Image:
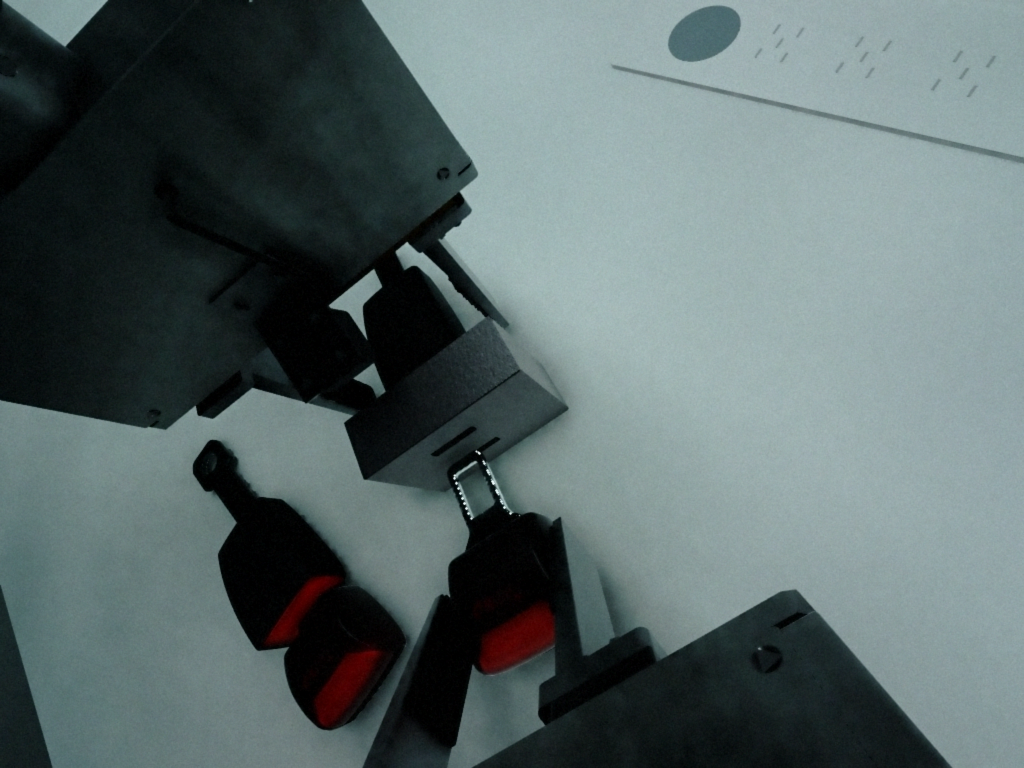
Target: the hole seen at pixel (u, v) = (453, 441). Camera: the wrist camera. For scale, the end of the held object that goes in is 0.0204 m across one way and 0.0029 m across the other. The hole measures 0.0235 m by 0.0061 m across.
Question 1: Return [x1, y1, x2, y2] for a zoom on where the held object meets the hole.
[340, 390, 590, 640]
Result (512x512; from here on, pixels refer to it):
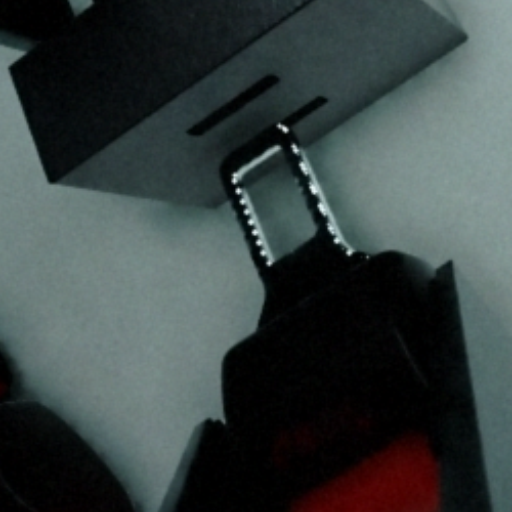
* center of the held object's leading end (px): (251,141)
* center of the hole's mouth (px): (233,106)
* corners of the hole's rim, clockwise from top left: (184,132), (269,73), (282,79), (198,137)
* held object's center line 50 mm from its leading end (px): (337,343)
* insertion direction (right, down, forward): [-0.44, -0.78, 0.45]
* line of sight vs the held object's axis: 63.1 deg
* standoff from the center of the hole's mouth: 3.0 mm
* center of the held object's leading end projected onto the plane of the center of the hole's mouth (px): (246,130)
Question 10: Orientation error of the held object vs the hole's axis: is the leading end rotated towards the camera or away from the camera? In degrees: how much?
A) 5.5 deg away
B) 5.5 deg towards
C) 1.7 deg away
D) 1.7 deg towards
A
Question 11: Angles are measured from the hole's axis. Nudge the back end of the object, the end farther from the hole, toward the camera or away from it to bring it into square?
Away from it
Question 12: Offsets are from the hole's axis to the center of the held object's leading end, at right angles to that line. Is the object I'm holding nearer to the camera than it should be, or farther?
It's farther than it should be.
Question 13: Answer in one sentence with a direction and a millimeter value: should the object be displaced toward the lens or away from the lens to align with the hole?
It should be displaced 15.8 mm toward the lens.
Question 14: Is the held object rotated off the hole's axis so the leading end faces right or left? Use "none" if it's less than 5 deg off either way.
none
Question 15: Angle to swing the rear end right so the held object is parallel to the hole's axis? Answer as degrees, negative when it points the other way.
+1.8
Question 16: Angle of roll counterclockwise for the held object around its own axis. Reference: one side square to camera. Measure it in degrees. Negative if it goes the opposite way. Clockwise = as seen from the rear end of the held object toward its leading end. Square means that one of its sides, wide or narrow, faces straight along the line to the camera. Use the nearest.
+22.7
